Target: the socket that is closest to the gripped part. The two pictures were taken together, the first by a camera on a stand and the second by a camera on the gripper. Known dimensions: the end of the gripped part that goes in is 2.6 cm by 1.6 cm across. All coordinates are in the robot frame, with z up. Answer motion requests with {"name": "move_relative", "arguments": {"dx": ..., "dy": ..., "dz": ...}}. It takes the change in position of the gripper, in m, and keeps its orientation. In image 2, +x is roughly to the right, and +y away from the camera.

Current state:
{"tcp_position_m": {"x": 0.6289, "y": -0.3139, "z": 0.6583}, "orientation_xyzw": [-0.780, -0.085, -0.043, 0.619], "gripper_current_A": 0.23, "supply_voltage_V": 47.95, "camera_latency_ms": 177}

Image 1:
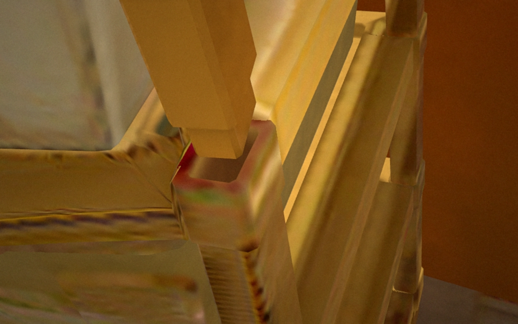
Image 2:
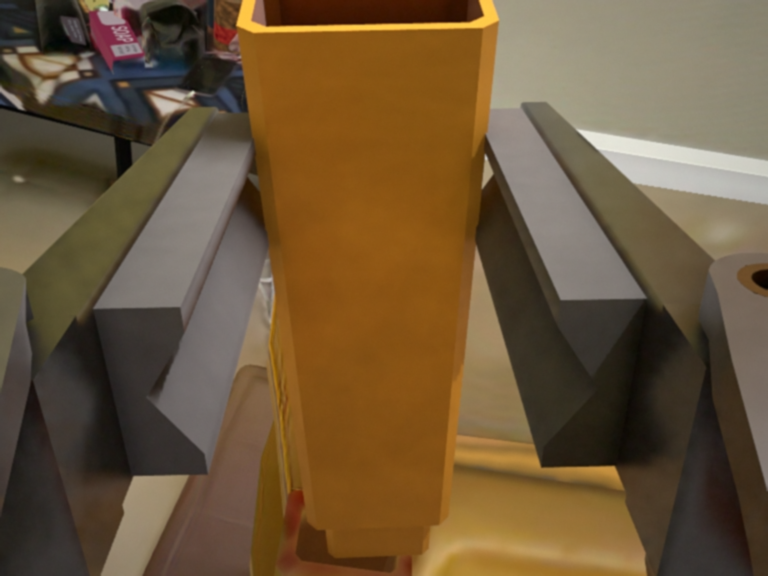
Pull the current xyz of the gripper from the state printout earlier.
{"x": 0.6289, "y": -0.3139, "z": 0.6583}

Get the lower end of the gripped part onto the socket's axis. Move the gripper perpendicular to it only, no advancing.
{"name": "move_relative", "arguments": {"dx": -0.0069, "dy": -0.0010, "dz": 0.0000}}
